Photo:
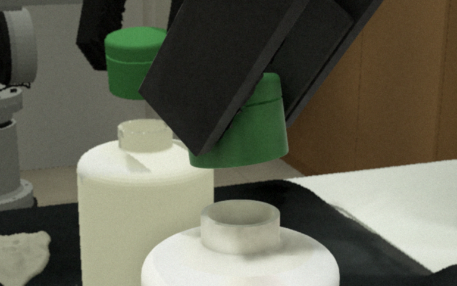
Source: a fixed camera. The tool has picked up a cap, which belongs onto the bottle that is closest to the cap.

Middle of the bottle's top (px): [240, 212]
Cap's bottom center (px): [239, 157]
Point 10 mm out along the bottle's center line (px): [240, 183]
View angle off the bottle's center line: 69.1 deg
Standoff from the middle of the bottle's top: 18.8 mm
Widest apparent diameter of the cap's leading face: 99 px
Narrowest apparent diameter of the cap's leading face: 17 px
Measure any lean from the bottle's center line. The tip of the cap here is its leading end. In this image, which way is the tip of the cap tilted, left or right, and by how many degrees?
Right, 7.7 degrees
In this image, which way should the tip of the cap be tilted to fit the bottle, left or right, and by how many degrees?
Left, 7.7 degrees
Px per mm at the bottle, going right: 3.0
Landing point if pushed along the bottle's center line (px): [238, 212]
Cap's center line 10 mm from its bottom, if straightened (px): [239, 127]
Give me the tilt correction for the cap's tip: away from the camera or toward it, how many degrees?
Away from the camera, 6.6°
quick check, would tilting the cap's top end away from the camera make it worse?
yes
